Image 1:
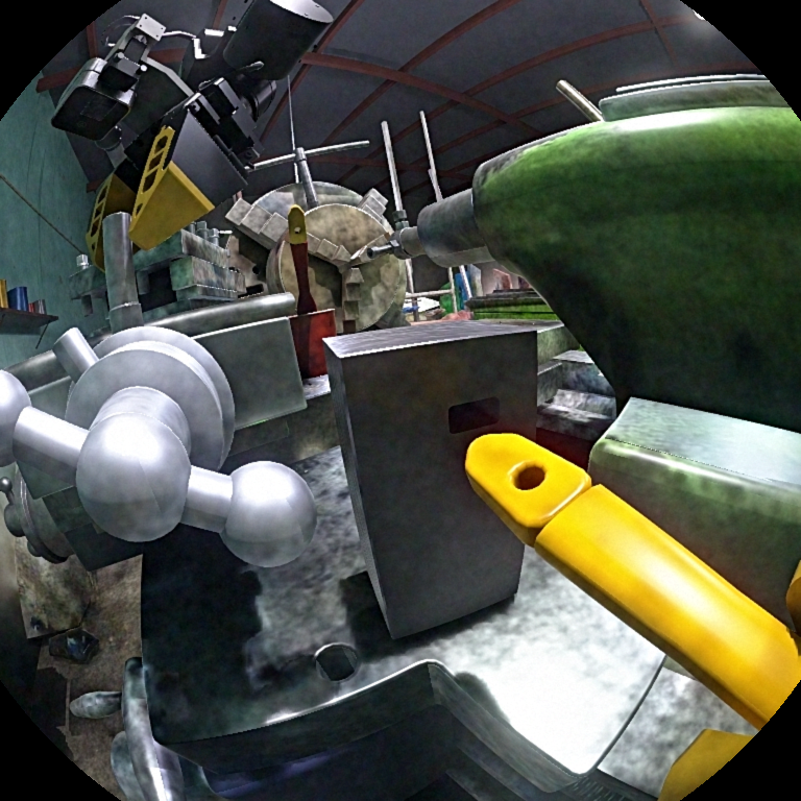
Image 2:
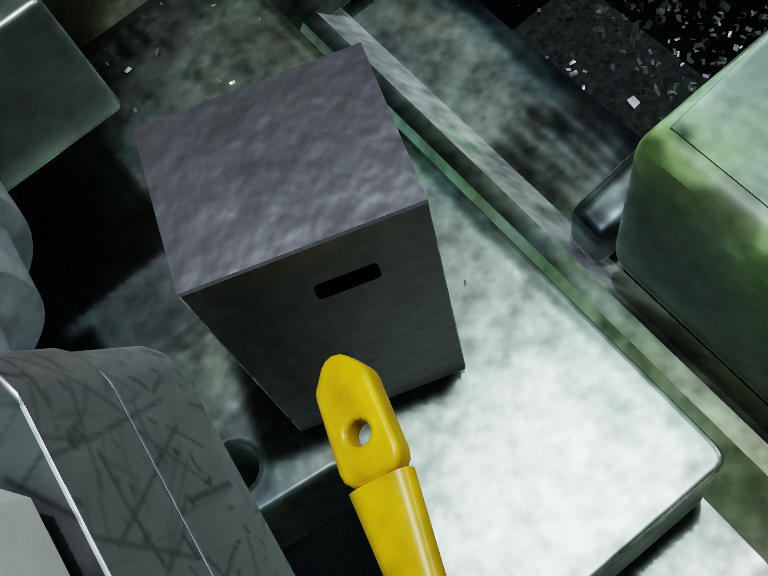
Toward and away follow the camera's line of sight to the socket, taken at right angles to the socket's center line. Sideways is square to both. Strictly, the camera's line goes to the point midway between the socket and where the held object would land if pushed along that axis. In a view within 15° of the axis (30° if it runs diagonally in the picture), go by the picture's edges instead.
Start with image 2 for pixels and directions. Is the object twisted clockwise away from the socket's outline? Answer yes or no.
No

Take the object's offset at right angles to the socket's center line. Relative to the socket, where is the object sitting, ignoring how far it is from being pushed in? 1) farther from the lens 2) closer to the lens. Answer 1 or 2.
1

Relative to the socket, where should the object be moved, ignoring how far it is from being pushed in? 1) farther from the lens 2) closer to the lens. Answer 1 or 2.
2

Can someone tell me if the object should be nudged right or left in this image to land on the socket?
It should be nudged right.
